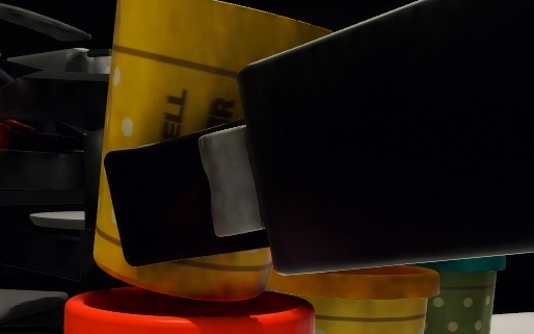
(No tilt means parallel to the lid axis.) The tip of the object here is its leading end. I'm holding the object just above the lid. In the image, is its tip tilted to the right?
No

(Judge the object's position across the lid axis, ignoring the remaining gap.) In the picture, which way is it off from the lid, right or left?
left

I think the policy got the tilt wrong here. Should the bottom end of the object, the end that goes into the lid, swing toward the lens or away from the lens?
toward

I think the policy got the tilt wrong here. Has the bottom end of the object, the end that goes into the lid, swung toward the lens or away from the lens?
away

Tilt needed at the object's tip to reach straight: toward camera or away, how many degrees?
Toward, 8°

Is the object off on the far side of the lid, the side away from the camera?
Yes

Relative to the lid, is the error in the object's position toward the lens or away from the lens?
Away from the lens
